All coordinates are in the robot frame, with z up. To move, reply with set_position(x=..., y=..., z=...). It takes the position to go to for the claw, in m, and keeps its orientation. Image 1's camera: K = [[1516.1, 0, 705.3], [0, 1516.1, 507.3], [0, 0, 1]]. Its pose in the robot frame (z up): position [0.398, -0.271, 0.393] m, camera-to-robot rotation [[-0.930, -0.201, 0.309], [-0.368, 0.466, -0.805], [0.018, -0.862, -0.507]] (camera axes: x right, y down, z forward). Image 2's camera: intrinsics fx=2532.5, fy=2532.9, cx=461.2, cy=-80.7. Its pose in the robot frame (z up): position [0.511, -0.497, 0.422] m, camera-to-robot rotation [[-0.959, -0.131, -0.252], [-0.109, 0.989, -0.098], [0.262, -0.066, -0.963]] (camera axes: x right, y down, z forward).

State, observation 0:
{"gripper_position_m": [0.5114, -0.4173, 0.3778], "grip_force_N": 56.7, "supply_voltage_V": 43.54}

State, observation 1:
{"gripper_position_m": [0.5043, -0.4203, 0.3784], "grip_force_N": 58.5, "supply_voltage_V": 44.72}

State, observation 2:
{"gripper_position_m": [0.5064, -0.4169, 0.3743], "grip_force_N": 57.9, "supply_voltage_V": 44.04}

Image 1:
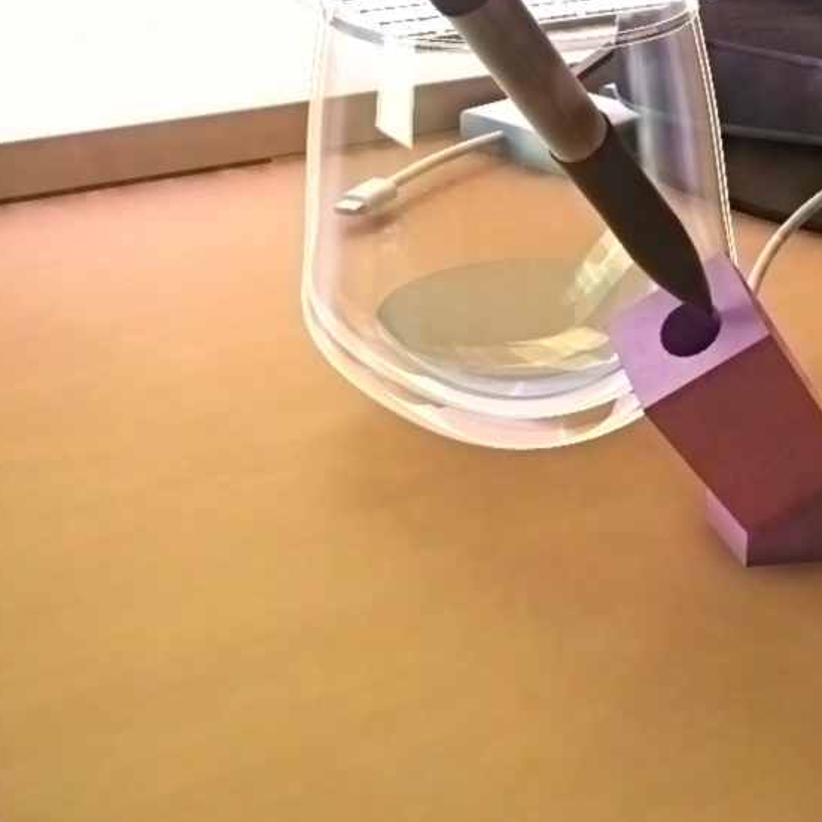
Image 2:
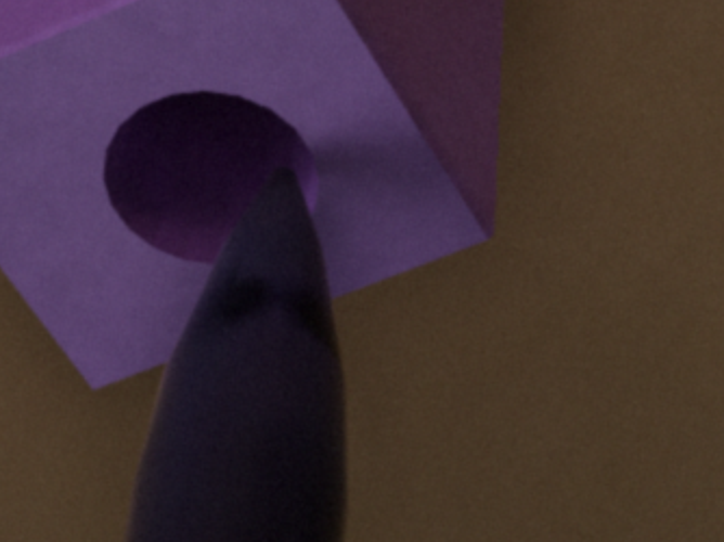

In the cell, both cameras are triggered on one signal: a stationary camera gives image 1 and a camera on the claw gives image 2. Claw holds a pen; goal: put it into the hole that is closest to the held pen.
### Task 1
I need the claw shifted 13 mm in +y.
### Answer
set_position(x=0.5064, y=-0.4039, z=0.3743)
